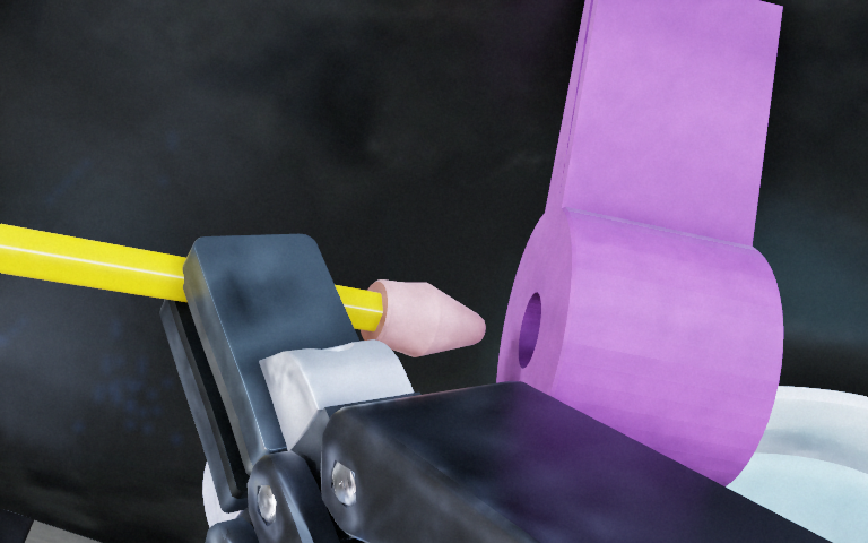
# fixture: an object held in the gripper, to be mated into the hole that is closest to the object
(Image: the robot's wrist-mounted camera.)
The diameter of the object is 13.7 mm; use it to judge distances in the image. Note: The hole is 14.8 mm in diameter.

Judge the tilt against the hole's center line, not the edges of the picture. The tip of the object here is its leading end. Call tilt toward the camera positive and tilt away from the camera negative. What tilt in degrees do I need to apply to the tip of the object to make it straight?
+22.2°
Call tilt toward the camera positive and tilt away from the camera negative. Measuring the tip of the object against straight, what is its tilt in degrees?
-22.2°
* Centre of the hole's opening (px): (529, 330)
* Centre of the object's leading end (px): (478, 329)
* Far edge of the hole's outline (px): (520, 328)
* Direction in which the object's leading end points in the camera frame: [0.86, 0.17, 0.48]
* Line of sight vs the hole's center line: 76.4°
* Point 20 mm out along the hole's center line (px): (427, 310)
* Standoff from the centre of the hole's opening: 10 mm
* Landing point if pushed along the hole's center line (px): (528, 339)
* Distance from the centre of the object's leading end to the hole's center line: 2 mm
